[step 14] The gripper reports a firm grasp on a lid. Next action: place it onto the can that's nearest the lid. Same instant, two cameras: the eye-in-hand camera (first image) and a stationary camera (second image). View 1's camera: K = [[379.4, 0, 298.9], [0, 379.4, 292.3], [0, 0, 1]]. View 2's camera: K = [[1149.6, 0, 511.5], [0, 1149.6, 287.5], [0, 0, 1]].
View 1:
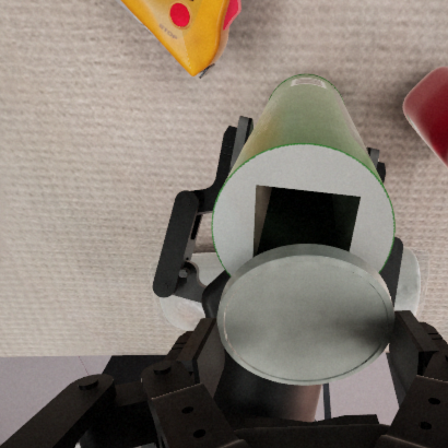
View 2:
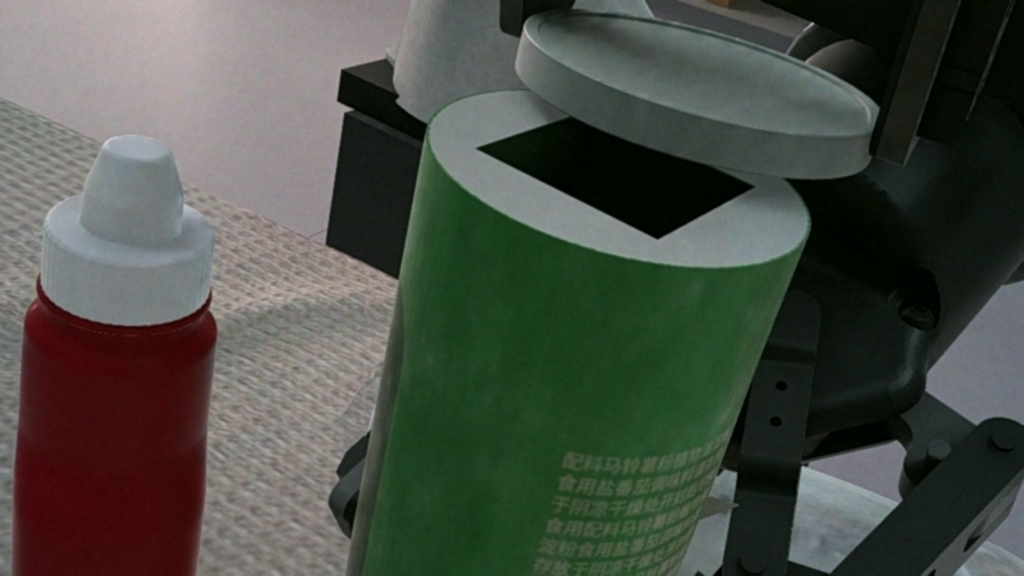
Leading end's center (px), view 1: (305, 316)
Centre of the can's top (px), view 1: (302, 238)
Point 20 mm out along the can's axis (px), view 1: (302, 267)
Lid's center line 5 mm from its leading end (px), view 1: (305, 324)
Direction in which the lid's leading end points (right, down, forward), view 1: [0.00, -0.63, 0.78]
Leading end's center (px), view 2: (691, 105)
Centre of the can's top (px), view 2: (620, 165)
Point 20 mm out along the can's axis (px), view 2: (651, 52)
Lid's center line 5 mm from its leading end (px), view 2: (699, 80)
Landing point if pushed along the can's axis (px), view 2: (687, 119)
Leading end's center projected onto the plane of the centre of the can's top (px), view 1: (305, 311)

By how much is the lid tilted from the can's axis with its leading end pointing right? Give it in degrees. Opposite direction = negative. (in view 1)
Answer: -0.8

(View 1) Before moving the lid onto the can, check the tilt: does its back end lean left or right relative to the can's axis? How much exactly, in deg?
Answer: 0.8° right

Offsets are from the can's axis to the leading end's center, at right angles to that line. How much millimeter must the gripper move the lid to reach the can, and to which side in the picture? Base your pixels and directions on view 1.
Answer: 1.0 mm to the left

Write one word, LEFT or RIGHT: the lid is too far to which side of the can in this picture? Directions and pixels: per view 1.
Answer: RIGHT

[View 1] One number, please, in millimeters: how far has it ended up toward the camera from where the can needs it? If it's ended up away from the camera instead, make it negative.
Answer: -33.9 mm

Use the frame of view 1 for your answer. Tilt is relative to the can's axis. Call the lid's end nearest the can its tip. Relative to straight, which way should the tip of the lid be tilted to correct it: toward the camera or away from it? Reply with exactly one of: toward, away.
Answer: away

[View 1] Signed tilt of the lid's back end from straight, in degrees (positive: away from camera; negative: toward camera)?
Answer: +3.0°
